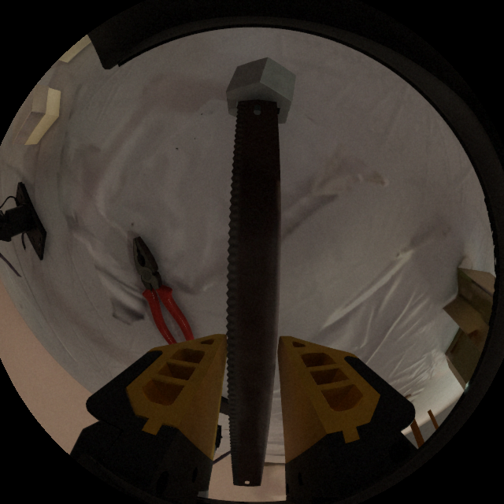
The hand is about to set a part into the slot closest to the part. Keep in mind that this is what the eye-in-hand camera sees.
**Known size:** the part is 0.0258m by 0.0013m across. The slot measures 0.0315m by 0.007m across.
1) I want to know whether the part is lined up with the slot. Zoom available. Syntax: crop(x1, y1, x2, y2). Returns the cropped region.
crop(170, 60, 320, 210)
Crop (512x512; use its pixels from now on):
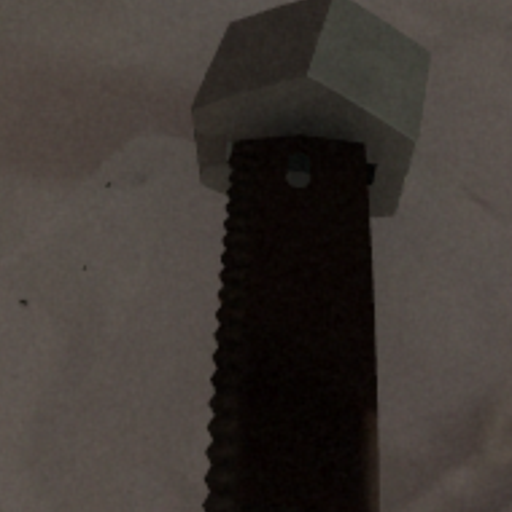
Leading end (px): (299, 137)
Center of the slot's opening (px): (300, 161)
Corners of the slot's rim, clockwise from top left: (225, 141), (377, 164), (372, 185), (227, 162)
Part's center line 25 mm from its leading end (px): (297, 221)
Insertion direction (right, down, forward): [0.19, -0.98, 0.00]
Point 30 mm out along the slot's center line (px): (272, 266)
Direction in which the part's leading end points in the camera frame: [0.03, -1.00, 0.07]
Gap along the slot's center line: 1.6 mm
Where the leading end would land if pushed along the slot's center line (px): (300, 132)
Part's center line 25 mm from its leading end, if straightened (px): (274, 225)
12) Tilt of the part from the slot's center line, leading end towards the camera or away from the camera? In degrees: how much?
5 deg away
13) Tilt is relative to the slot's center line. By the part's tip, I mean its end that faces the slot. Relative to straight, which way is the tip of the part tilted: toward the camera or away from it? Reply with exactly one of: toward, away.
away
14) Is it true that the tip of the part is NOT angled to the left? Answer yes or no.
no
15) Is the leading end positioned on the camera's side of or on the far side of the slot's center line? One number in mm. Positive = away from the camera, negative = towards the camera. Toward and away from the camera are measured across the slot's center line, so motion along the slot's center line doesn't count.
-9.3
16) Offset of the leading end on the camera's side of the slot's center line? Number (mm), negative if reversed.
9.3
